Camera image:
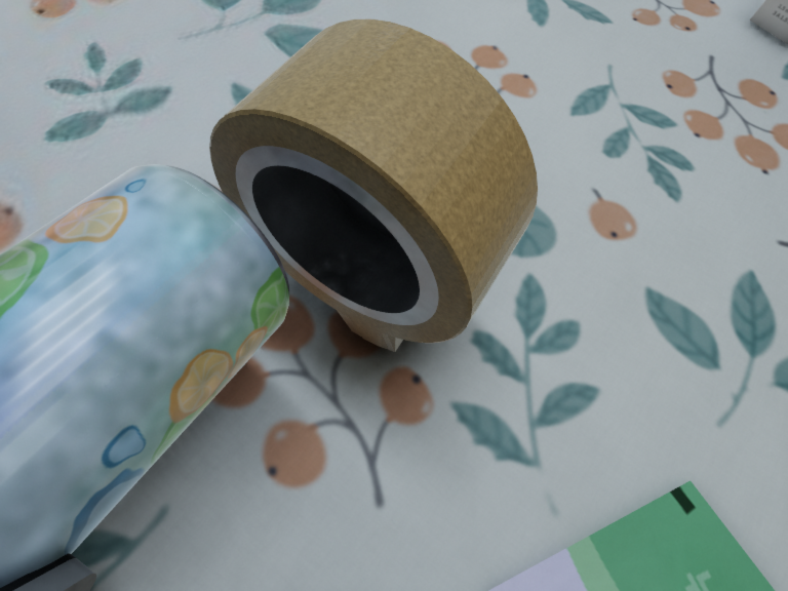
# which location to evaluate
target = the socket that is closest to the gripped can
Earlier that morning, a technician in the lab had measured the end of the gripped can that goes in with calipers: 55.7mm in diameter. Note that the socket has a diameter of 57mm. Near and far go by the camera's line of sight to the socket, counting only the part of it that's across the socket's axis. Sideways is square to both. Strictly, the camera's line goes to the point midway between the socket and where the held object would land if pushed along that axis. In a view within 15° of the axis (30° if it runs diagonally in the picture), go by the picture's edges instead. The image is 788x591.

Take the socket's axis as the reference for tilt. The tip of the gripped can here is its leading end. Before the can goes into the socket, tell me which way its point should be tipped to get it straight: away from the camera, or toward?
Toward
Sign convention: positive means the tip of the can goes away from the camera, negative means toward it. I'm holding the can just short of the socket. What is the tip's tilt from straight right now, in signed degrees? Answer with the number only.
7
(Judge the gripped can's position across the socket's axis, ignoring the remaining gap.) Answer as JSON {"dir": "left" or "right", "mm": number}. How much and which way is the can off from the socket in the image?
{"dir": "left", "mm": 24.0}
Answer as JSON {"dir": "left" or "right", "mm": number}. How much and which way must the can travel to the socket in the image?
{"dir": "right", "mm": 24.0}
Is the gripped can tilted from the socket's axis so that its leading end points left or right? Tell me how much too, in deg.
Right, 4 degrees
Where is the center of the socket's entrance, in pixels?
(333, 247)
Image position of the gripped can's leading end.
(219, 243)
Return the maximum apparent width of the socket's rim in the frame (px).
205 px
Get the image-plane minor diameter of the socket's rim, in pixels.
86 px
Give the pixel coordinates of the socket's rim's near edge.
(374, 215)
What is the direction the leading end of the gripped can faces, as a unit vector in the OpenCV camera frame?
[0.52, -0.67, 0.54]
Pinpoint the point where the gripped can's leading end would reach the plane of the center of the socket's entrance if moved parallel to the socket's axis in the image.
(259, 202)
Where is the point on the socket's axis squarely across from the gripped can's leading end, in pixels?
(296, 291)
